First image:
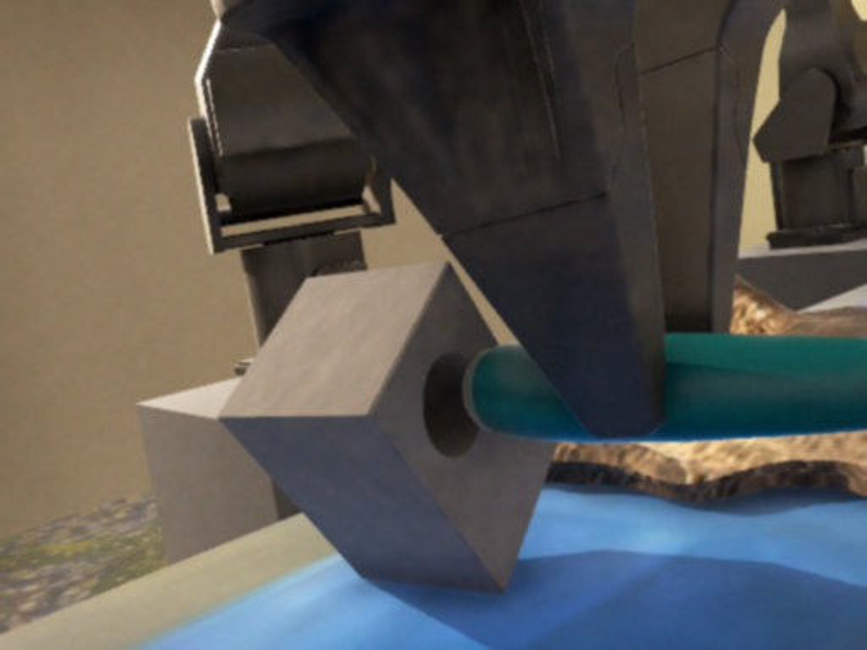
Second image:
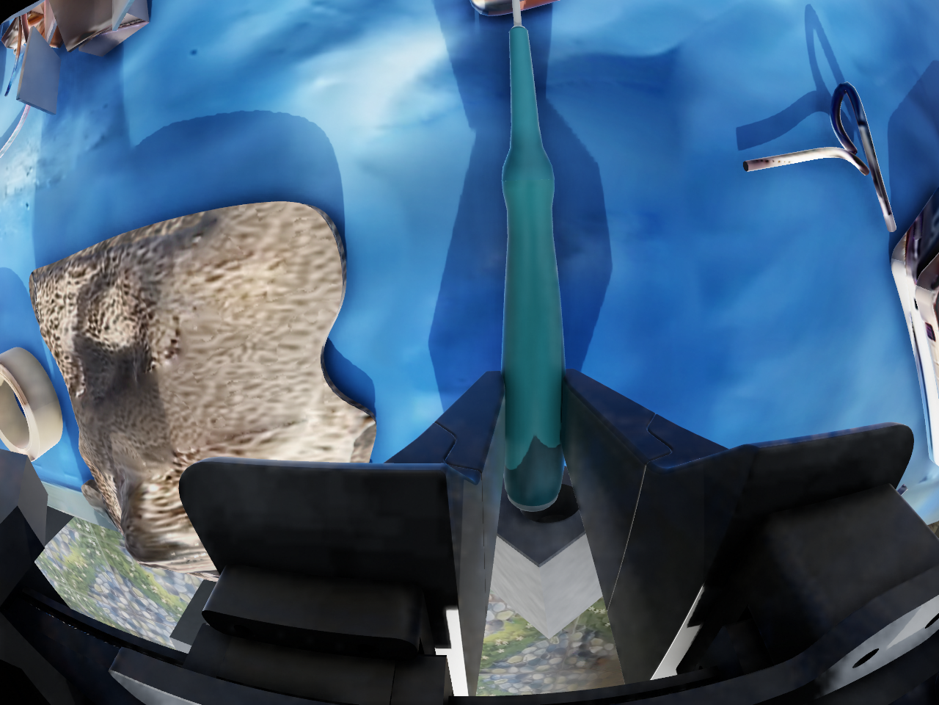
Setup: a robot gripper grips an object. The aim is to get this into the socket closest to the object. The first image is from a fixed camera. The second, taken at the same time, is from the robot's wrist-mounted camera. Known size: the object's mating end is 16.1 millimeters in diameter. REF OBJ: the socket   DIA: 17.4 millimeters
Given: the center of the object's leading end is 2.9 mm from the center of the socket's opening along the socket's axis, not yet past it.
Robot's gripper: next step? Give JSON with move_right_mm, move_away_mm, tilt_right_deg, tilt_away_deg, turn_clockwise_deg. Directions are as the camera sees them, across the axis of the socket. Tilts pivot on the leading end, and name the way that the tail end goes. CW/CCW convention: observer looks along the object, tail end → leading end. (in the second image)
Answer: {"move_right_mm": 4.8, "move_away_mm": 1.4, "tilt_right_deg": -7, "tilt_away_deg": 1, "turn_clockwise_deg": 0}
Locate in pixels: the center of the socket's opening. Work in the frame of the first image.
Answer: [453, 405]
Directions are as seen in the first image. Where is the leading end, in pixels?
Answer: [482, 390]
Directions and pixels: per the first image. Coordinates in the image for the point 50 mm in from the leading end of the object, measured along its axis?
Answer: [778, 385]
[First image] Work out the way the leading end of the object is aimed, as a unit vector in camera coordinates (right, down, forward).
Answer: [-0.74, 0.06, 0.67]
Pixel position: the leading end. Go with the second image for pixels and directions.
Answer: [532, 499]
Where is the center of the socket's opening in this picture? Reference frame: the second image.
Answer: [550, 502]
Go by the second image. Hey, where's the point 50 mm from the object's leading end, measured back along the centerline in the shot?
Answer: [532, 321]
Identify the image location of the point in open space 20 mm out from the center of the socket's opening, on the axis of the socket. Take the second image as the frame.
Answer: [543, 442]
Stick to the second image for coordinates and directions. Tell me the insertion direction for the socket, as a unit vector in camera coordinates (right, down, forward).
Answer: [0.18, 0.93, 0.32]
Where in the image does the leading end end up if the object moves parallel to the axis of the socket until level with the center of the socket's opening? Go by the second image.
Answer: [533, 507]
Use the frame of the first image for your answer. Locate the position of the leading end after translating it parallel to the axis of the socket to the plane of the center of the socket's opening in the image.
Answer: [467, 390]
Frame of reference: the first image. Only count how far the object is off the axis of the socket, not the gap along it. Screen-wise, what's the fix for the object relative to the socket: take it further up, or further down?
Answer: Take it further down on the screen.
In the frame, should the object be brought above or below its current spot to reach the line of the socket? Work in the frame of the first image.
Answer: Below
